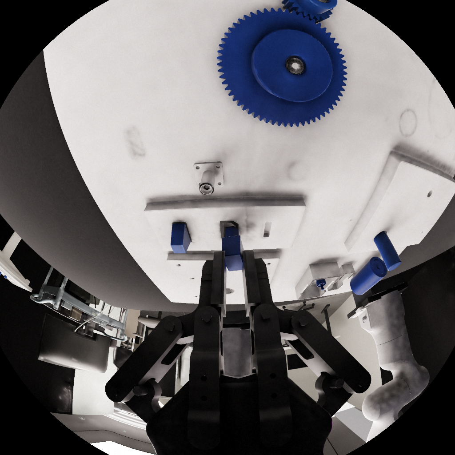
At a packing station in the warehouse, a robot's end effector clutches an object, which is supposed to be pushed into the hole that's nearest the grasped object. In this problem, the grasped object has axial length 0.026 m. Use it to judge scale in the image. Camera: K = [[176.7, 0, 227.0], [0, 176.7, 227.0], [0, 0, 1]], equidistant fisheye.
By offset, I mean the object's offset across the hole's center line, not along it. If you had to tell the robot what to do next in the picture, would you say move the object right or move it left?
I'd say move it left.
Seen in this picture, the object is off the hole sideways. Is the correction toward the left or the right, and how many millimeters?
Toward the left, 3 mm
